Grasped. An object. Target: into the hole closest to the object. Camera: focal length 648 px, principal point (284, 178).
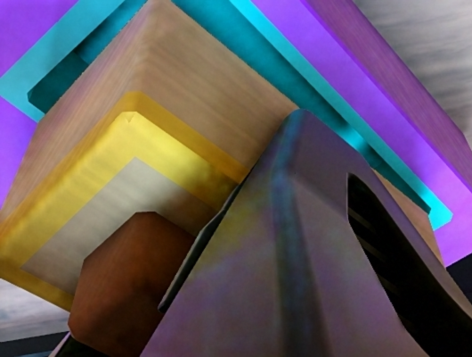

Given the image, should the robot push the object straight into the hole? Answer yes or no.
No. Roll the object 5° clockwise, as seen from its back end. Then slide it straight in.
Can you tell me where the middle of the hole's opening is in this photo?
(247, 159)
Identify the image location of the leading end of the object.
(247, 171)
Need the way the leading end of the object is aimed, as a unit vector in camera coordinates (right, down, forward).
[-0.05, -0.63, 0.78]
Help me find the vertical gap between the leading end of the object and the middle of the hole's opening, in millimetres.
3 mm
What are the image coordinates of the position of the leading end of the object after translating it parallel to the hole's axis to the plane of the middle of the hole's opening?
(247, 160)
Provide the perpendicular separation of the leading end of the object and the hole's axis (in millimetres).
0 mm
